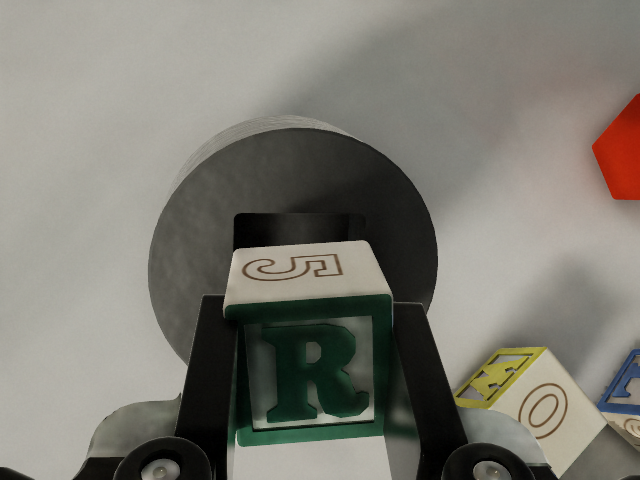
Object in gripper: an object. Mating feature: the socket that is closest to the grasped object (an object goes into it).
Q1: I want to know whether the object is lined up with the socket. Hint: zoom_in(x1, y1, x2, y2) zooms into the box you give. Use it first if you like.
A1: zoom_in(160, 100, 450, 390)
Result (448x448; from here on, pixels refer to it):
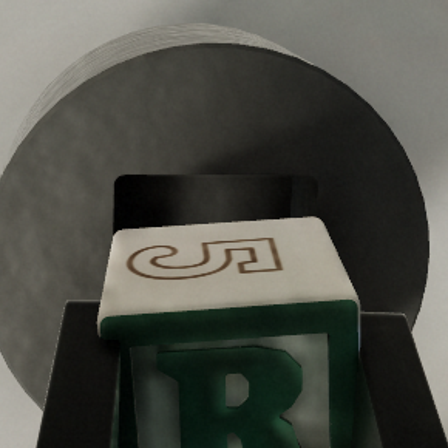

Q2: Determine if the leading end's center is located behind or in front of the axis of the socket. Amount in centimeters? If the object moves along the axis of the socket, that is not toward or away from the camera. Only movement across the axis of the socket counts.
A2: behind, 0.30 cm

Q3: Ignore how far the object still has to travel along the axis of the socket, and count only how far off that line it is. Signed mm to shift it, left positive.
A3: -1.1 mm

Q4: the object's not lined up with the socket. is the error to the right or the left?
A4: to the left

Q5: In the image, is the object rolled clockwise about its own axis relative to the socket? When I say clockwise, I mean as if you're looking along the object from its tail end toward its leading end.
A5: no

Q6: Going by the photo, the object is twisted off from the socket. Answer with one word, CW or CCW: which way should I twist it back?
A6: CW

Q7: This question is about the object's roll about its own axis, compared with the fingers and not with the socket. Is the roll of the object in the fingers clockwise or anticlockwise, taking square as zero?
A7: anticlockwise
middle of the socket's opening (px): (214, 271)
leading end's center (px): (223, 317)
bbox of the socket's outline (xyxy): [111, 174, 318, 366]
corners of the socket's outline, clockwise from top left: (112, 174), (318, 175), (306, 360), (111, 366)
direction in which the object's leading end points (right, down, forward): [-0.06, -0.31, 0.95]
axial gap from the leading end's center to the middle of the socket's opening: 1.14 cm
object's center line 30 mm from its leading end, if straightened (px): (257, 412)
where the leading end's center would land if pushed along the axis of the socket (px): (213, 290)
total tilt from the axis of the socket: 6 deg
